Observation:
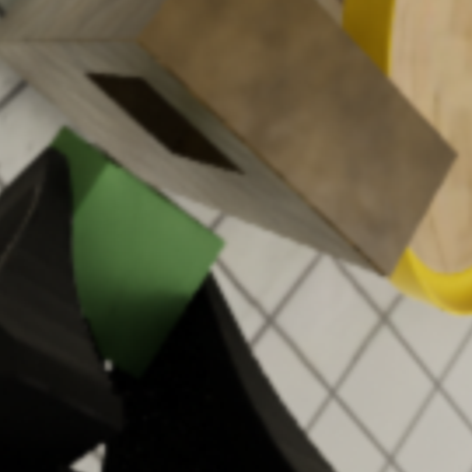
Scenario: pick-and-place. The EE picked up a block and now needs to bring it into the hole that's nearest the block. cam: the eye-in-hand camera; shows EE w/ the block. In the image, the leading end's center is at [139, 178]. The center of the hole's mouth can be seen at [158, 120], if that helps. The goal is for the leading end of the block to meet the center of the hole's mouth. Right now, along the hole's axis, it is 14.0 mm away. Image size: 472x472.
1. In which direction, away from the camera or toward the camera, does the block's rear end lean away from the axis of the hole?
Away

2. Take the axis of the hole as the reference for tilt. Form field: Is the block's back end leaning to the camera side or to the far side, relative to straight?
The back end leans 9° to the far side.

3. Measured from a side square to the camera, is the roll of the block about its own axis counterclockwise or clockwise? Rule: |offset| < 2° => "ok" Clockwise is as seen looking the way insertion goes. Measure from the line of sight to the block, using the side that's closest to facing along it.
Clockwise

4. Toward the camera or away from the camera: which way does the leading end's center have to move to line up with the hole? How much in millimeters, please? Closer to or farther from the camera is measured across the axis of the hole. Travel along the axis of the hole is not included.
Hard to tell from this view: somewhere between 7.0 mm toward and 10.0 mm away. I'd look again from closer, or from another side.
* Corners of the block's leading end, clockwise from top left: [62, 123], [162, 193], [228, 243], [109, 160]
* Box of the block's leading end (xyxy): [62, 123, 228, 243]
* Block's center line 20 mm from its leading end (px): [88, 254]
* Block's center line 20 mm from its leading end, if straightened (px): [85, 253]
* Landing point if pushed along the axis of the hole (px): [174, 129]
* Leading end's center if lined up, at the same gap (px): [123, 168]
